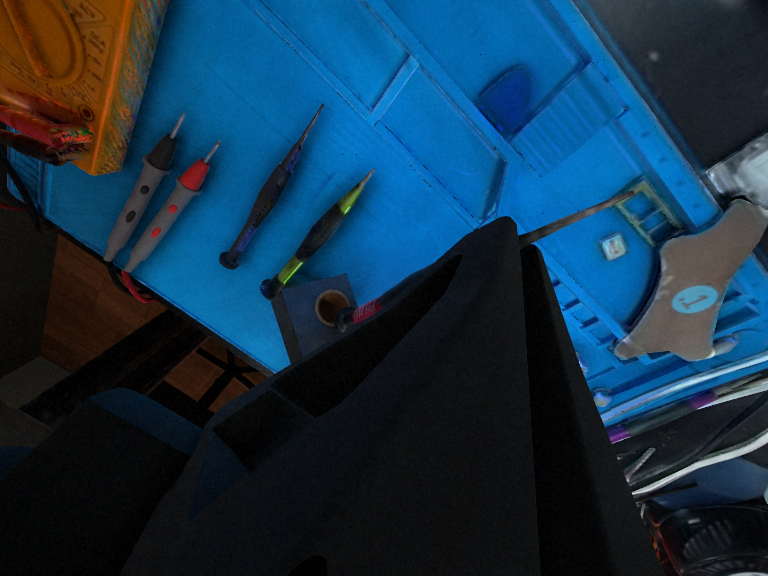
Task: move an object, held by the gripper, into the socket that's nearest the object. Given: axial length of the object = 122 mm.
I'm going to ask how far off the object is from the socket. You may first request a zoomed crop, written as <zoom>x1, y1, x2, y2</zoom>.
<zoom>290, 250, 420, 380</zoom>
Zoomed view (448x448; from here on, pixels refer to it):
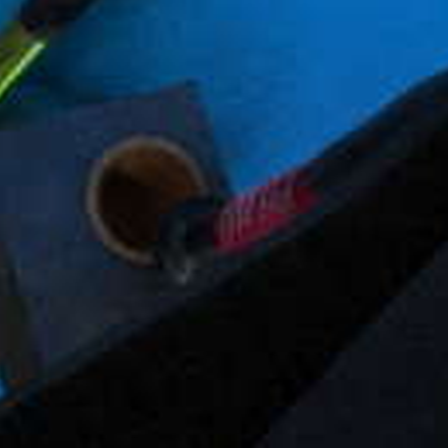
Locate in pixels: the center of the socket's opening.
(150, 198)
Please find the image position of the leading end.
(192, 248)
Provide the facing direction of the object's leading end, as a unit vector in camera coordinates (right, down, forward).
[-0.53, 0.29, 0.80]
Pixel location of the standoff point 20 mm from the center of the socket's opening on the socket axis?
(196, 175)
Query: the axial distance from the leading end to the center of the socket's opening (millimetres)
4 mm
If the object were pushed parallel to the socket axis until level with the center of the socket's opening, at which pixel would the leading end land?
(183, 251)
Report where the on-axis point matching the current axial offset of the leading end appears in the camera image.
(157, 195)
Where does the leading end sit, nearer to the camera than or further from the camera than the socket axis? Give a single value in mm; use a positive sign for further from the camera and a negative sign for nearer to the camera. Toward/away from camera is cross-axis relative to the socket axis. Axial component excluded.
2
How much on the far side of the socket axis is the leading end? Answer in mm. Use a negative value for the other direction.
2
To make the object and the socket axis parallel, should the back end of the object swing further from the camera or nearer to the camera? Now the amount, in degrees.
Nearer, 5°
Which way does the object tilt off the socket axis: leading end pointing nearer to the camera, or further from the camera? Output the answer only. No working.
Nearer
